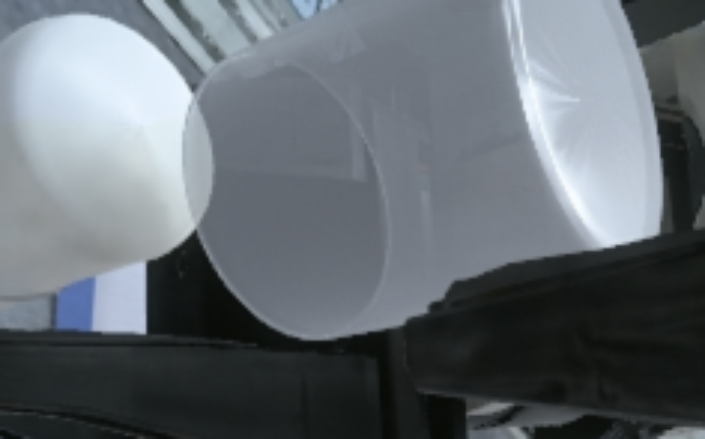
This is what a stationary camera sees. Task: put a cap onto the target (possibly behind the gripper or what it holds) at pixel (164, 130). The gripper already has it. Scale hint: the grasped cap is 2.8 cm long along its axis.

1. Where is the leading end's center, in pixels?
(301, 195)

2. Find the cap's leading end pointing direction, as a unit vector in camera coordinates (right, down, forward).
[-0.82, 0.15, 0.56]

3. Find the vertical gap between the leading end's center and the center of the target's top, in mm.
13.8

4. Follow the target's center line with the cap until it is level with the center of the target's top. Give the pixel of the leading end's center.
(179, 222)

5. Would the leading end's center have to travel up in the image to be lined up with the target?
Yes

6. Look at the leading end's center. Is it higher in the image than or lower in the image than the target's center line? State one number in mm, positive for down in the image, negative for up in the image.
8.5

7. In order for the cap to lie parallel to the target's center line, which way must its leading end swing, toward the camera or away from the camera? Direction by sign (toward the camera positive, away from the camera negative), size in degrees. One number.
9

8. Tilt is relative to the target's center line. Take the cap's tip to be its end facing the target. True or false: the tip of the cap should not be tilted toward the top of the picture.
False

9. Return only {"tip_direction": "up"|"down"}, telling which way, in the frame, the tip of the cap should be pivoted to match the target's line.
{"tip_direction": "up"}
